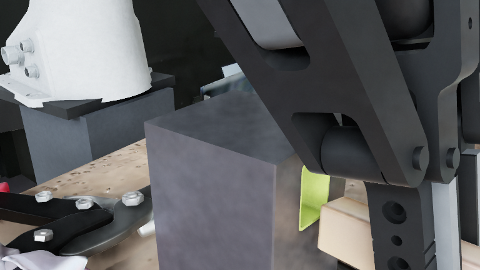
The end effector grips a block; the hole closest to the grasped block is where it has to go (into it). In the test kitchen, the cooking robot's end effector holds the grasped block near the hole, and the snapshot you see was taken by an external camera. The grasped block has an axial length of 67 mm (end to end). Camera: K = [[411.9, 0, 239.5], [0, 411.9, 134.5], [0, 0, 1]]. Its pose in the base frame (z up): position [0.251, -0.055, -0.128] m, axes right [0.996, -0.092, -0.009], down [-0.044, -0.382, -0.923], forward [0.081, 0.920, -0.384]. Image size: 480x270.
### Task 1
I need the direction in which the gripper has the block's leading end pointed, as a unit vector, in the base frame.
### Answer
[-0.65, 0.76, -0.01]
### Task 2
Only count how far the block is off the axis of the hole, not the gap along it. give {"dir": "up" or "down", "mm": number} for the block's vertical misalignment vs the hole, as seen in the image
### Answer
{"dir": "down", "mm": 8.4}
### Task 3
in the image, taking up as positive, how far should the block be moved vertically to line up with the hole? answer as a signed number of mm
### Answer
+8.4 mm
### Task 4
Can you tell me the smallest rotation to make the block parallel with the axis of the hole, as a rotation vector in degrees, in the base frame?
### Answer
[0, 0, 6]
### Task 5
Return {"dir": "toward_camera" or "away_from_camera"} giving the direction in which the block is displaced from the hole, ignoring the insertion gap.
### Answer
{"dir": "away_from_camera"}
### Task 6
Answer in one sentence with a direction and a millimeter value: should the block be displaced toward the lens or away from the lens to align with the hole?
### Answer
It should be displaced 6.5 mm toward the lens.
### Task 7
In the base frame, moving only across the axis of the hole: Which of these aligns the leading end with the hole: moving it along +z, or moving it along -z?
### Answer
+z
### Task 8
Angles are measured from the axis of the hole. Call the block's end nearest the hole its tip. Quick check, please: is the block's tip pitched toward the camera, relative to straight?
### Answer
No
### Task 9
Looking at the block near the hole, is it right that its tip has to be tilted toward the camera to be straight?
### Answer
Yes
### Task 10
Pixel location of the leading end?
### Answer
(328, 221)
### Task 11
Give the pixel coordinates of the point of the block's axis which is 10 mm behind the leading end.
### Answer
(353, 232)
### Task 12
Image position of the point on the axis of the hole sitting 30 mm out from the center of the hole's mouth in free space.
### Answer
(401, 221)
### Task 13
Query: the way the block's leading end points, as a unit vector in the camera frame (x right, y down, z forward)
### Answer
[-0.72, -0.25, 0.65]
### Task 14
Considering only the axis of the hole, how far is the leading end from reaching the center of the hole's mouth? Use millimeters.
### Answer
5.4 mm
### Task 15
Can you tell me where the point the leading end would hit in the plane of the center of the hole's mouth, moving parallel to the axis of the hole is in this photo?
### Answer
(314, 216)
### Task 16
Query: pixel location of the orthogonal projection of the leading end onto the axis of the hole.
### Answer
(329, 196)
